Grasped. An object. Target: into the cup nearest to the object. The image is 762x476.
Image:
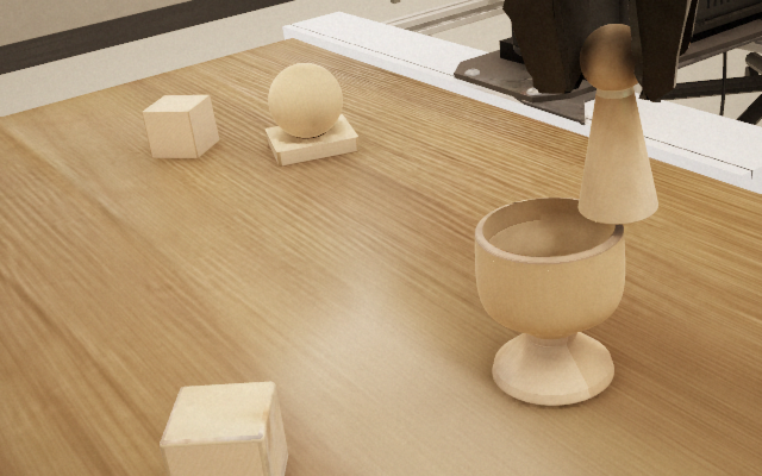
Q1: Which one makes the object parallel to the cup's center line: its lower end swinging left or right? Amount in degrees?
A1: 1° left
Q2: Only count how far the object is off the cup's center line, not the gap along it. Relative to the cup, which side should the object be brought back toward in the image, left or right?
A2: Left
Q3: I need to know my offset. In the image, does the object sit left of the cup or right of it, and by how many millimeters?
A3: Right of it, 22.2 mm
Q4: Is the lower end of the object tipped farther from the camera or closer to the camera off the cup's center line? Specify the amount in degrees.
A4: 2° farther
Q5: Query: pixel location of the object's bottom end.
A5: (617, 206)
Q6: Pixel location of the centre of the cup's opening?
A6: (548, 226)
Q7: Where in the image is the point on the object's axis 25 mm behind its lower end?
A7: (616, 134)
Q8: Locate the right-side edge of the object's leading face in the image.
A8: (658, 204)
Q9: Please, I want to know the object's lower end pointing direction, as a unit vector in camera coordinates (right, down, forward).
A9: [0.13, 0.87, 0.47]
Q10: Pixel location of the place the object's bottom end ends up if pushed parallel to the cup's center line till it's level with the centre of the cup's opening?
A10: (617, 221)
